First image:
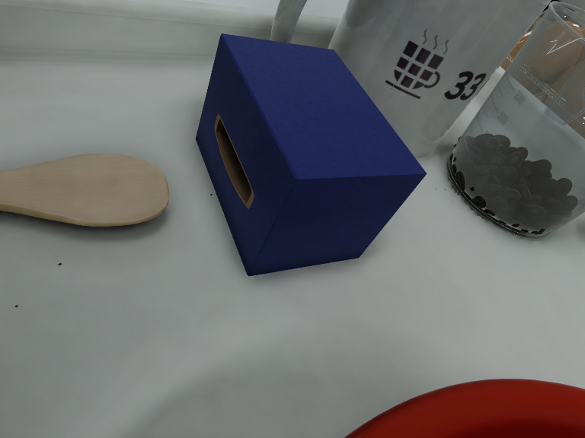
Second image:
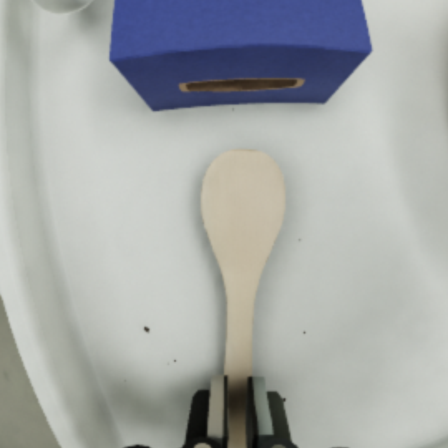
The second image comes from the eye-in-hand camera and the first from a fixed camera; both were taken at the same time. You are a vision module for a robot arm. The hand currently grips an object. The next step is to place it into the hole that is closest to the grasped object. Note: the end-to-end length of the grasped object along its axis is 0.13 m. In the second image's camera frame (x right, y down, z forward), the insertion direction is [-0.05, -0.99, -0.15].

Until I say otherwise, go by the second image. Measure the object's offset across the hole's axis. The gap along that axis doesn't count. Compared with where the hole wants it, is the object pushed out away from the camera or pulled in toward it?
Pushed out

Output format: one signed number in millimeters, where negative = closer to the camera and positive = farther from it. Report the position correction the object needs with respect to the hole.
-12

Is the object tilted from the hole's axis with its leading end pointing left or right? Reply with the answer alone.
right

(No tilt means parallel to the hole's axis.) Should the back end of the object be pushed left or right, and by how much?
Right, 5°

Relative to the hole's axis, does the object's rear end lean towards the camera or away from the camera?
away

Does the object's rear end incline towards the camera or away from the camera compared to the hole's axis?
away
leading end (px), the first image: [168, 189]
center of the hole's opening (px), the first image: [231, 162]
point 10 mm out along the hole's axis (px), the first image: [203, 162]
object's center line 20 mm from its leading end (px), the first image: [103, 189]
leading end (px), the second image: [245, 149]
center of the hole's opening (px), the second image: [241, 85]
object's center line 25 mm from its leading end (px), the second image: [243, 219]
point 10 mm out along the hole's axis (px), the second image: [243, 113]
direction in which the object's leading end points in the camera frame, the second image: [0.03, -0.98, -0.18]
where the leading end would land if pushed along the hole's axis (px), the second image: [242, 97]
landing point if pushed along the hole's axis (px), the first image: [223, 186]
